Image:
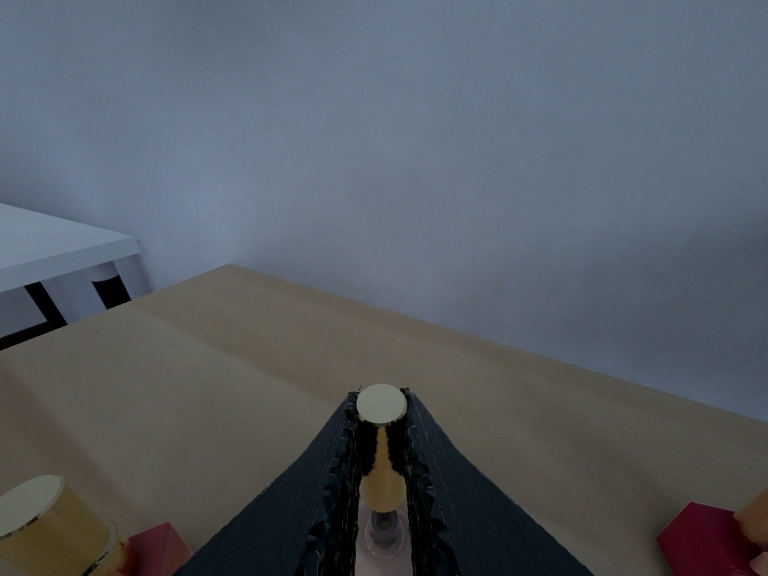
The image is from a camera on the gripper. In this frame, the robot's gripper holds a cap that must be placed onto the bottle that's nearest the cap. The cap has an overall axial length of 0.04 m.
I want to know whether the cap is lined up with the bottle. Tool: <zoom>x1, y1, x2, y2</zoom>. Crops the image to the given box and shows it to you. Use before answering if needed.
<zoom>310, 390, 480, 560</zoom>
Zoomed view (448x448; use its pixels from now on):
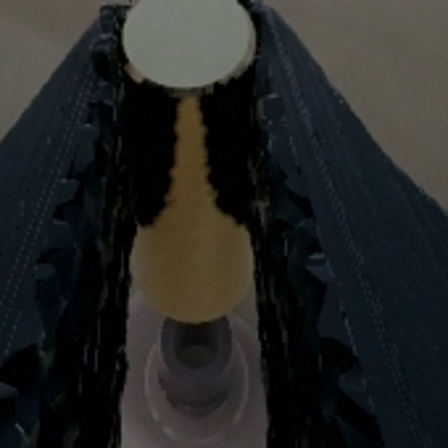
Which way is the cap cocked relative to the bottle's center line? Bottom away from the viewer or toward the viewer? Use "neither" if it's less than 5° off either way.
neither
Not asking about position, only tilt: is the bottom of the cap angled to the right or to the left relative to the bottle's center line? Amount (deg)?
right, 0.9°
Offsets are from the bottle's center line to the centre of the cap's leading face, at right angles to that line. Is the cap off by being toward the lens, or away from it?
Away from the lens, 2.0 mm.
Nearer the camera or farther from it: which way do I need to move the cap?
Nearer the camera.
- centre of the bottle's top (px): [196, 339]
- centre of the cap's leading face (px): [194, 249]
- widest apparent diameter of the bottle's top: 90 px
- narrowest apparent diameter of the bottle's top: 75 px
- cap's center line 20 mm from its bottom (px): [190, 150]
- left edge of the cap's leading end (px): [131, 250]
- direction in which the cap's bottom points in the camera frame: [0.02, 0.89, 0.46]
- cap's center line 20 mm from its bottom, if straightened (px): [193, 152]
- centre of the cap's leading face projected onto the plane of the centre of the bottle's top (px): [195, 322]
